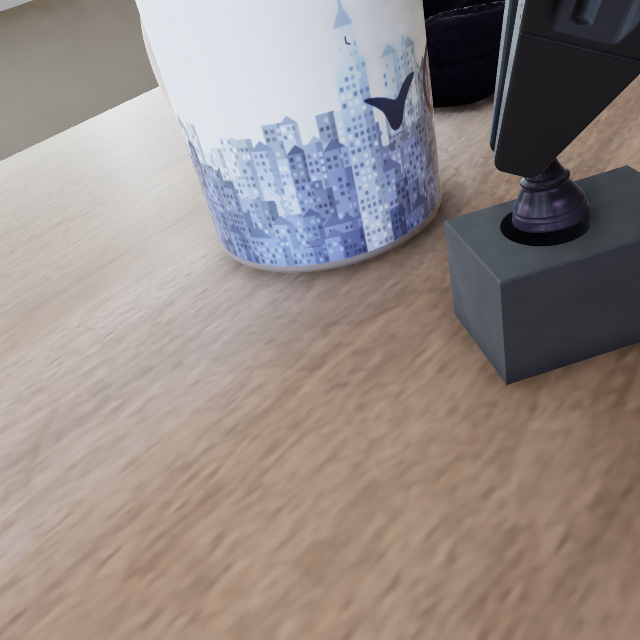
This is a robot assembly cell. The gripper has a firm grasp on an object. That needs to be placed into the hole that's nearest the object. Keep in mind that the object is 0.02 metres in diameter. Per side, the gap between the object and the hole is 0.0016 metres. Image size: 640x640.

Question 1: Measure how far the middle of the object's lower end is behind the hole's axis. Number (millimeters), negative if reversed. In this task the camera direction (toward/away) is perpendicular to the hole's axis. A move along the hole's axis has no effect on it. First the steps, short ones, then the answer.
Leading end at (550, 215), hole at (544, 223)
Gap along the axis ≈ 1.3 mm
Pushed straight in, it lands at (550, 219)
Its miss has a component of 3.5 px away from the viewer
Scale that way ≈ 1.86 px/mm
Offset = 3.5 / 1.86 = 1.9 mm
Final answer: 1.9
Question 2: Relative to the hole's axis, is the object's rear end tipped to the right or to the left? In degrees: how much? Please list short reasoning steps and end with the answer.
Leading end at (550, 215)
10 mm back along its center line: (545, 180)
If it were straight, that would be at (550, 181)
The difference has a component of 5.1 px to the left
At about 4.06 px/mm, that's 5.1 / 4.06 = 1.3 mm
Its rear end leans asin(1.3 / 10) = 7° that way, so its leading end points to the right
Final answer: left, 7°
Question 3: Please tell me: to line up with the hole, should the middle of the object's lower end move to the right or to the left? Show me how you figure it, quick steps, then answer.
Leading end at (550, 215), hole at (544, 223)
Gap along the axis ≈ 1.3 mm
Pushed straight in, it lands at (550, 219)
Its miss has a component of 6.0 px to the right
Scale that way ≈ 3.93 px/mm
Offset = 6.0 / 3.93 = 1.5 mm
Final answer: left
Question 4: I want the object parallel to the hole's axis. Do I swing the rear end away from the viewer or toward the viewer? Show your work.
Leading end at (550, 215)
10 mm back along its center line: (545, 180)
If it were straight, that would be at (550, 181)
The difference has a component of 1.0 px away from the viewer
At about 1.74 px/mm, that's 1.0 / 1.74 = 0.6 mm
Its rear end leans asin(0.6 / 10) = 3° that way, so its leading end points toward the viewer
Final answer: toward
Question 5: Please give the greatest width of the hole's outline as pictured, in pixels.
91 px
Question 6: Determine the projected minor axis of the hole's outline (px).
43 px
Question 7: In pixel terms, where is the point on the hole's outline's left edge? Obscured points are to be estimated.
(500, 226)
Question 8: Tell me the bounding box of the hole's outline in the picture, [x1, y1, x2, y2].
[500, 202, 591, 246]
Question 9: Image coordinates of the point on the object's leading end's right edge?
(590, 208)
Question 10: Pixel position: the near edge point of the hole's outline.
(544, 246)
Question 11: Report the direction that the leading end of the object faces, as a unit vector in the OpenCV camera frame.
[0.31, 0.82, 0.48]
